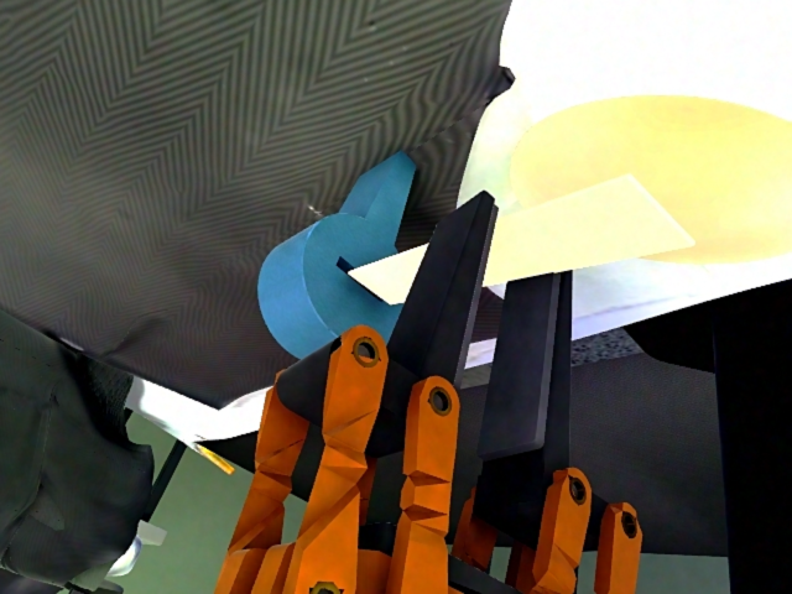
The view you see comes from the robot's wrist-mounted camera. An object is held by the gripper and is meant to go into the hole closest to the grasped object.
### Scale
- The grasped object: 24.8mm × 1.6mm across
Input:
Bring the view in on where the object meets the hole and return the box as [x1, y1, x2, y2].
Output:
[290, 200, 470, 380]
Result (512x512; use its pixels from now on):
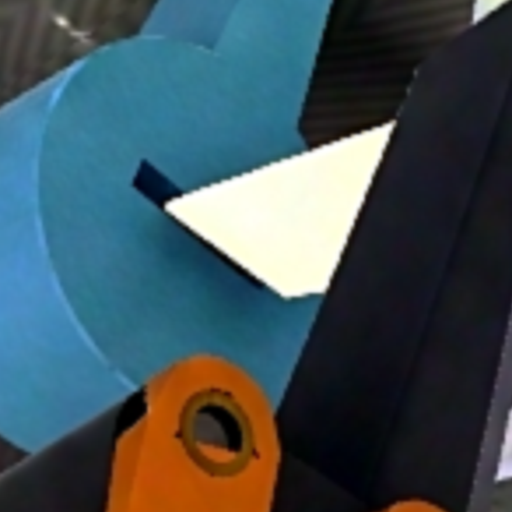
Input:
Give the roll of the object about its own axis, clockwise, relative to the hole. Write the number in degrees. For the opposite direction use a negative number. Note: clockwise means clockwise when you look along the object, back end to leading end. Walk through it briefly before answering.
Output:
Across its leading end, its midline runs from [166, 205] to [287, 294]
Matched to the hole, that would run from [166, 206] to [287, 293]
So it's rolled about 1° clockwise
Answer: 1
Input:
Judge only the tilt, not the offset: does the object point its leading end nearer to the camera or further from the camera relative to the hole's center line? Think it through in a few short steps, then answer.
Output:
Leading end at [228, 250]
30 mm back along its center line: [322, 225]
If it were straight, that would be at [363, 193]
The difference has a component of 42.0 px nearer to the camera
At about 4.55 px/mm, that's 42.0 / 4.55 = 9.2 mm
Its back end leans asin(9.2 / 30) = 18° that way, so its leading end points further from the camera
Answer: further
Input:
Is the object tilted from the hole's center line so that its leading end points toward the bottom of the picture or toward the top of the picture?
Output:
up
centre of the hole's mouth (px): [203, 225]
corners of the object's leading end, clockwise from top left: [169, 200], [289, 290], [285, 298], [164, 209]
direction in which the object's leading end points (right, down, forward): [-0.48, 0.10, 0.87]
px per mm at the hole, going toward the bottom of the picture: 6.3
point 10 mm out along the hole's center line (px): [244, 207]
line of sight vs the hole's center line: 45°
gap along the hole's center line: 3.6 mm
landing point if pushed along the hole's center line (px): [213, 256]
